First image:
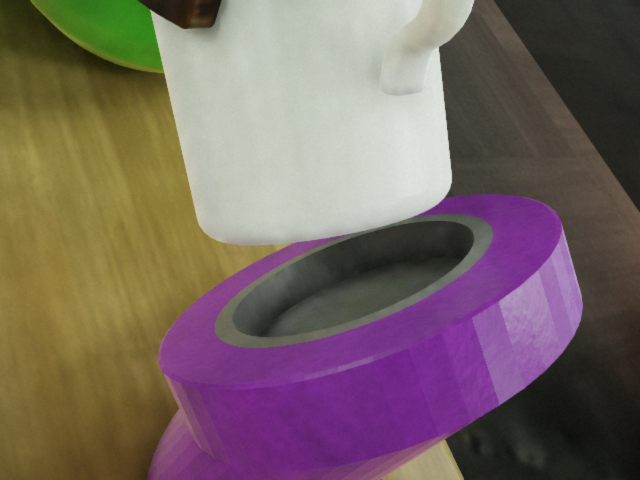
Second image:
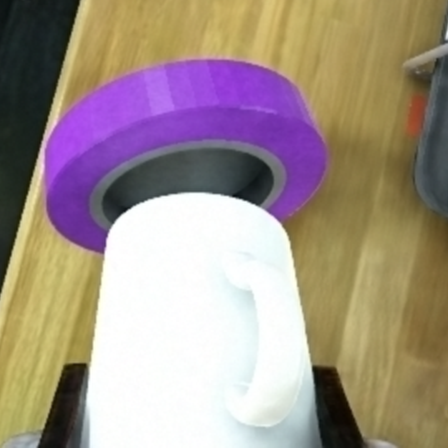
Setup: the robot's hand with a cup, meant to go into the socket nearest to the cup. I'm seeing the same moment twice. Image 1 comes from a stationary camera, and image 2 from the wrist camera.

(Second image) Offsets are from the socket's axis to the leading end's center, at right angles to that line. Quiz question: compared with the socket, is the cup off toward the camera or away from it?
Away from it
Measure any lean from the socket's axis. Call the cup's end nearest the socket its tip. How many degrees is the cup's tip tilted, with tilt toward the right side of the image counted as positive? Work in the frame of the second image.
10°
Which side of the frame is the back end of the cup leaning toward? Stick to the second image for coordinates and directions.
Left
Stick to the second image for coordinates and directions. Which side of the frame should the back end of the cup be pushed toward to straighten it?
Right
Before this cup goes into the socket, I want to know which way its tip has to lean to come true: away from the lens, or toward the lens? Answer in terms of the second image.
Toward the lens
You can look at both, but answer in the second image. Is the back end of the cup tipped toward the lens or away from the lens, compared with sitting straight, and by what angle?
Toward the lens, 6°
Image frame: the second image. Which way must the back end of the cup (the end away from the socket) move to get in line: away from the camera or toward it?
Away from the camera
